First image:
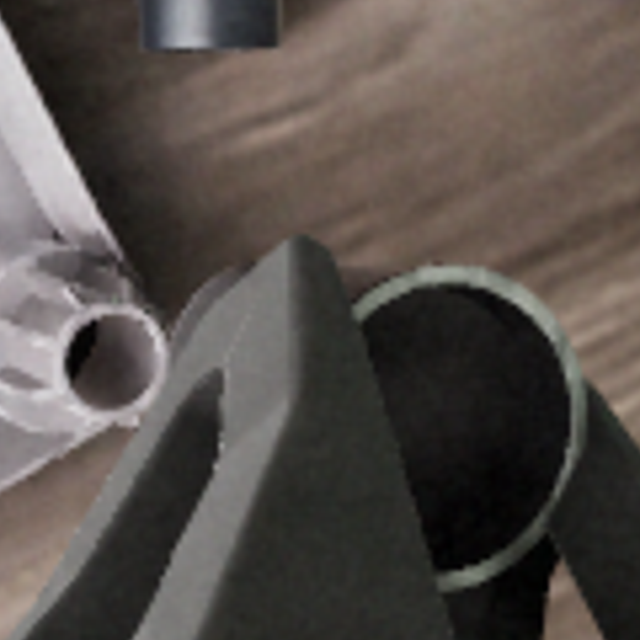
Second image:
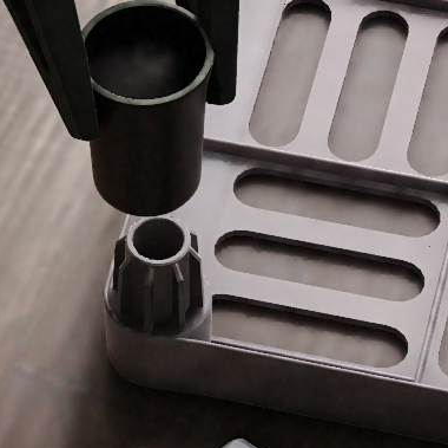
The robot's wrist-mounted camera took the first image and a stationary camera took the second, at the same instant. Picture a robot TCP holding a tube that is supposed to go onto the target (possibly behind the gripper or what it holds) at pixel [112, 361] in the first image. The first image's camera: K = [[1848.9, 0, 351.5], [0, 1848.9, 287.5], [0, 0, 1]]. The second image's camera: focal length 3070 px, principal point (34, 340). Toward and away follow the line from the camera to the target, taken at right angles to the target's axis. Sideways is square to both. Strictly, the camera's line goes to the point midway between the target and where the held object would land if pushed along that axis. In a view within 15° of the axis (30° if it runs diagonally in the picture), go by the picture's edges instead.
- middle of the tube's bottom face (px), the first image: (265, 365)
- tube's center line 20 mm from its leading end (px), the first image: (346, 394)
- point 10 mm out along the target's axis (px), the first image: (137, 373)
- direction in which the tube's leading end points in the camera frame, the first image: [-0.42, -0.10, 0.90]
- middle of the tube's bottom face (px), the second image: (147, 177)
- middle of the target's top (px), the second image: (158, 238)
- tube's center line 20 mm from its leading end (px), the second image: (145, 115)
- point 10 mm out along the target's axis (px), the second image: (158, 209)
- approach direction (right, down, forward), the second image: [0.03, 0.60, 0.80]
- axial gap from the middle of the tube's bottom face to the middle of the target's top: 30.3 mm
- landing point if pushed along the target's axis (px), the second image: (147, 266)
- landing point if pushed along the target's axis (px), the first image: (173, 330)
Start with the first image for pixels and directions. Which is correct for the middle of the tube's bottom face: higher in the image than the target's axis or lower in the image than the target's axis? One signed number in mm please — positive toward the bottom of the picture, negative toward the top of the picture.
-6.1
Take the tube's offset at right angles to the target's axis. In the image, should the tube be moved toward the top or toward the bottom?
Bottom
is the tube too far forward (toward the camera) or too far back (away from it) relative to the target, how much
too far back, 5.4 mm
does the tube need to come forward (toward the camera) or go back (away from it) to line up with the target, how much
forward, 5.4 mm
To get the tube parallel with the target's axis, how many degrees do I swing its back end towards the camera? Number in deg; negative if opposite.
1
